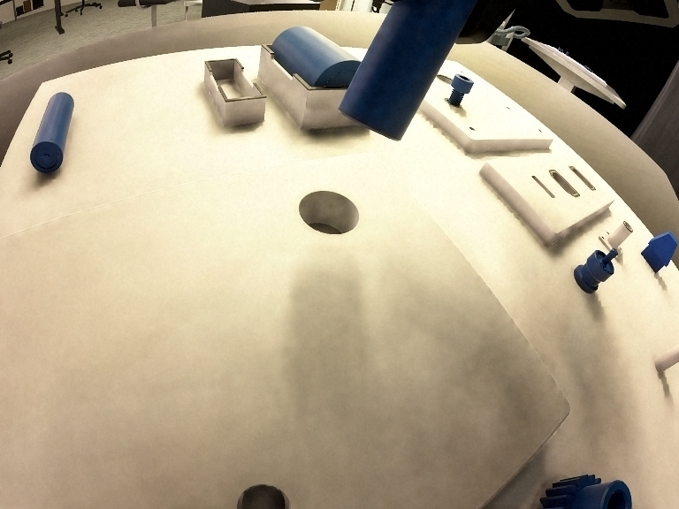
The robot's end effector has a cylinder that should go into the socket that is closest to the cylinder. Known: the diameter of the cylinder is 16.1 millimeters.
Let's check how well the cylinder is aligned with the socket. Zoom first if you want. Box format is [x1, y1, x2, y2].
[150, 0, 520, 370]
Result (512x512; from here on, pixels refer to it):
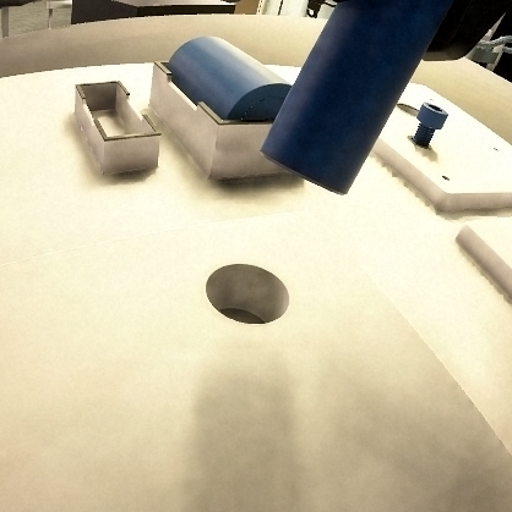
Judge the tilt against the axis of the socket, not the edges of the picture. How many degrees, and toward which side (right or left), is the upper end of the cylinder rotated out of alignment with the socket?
10° to the right
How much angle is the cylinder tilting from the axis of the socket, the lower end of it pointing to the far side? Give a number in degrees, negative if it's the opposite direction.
-22
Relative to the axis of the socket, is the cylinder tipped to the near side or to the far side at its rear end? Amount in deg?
far side, 22°
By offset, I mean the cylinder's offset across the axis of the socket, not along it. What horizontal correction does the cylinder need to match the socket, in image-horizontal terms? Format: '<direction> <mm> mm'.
left 3.3 mm
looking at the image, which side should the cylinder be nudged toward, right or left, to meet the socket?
left
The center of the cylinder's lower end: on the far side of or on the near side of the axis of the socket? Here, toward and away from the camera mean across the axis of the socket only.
far side
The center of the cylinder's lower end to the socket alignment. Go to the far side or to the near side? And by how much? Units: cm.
near side, 0.23 cm
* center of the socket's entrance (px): (248, 291)
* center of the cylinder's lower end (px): (302, 173)
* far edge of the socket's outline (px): (256, 266)
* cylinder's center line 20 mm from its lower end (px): (357, 70)
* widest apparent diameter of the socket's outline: 85 px
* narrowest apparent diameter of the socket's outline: 57 px
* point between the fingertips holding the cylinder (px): (395, 31)
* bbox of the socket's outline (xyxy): [206, 263, 289, 323]
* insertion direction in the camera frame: [-0.21, 0.61, 0.76]
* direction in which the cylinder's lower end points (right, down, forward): [-0.43, 0.78, 0.44]
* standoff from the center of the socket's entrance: 2.70 cm
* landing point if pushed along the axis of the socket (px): (266, 288)
